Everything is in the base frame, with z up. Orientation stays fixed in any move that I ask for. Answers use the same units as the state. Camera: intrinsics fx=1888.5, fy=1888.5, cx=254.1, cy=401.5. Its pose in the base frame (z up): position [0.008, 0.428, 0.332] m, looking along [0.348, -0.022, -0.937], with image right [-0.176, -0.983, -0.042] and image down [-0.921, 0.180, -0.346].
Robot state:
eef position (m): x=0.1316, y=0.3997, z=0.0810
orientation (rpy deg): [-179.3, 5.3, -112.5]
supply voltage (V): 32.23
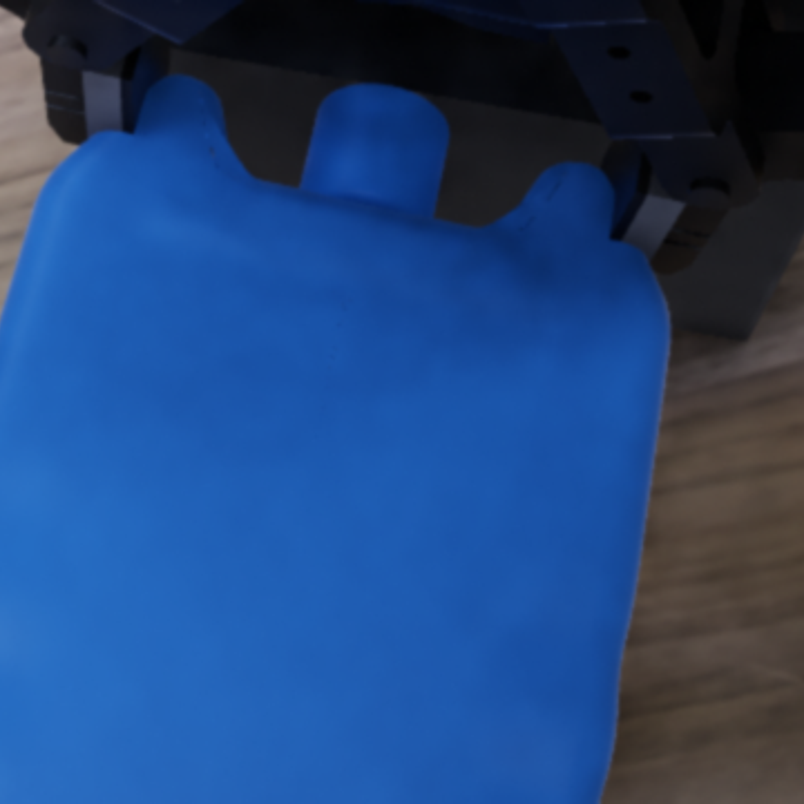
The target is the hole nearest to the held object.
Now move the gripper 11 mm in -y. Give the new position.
x=0.1316, y=0.3887, z=0.0810
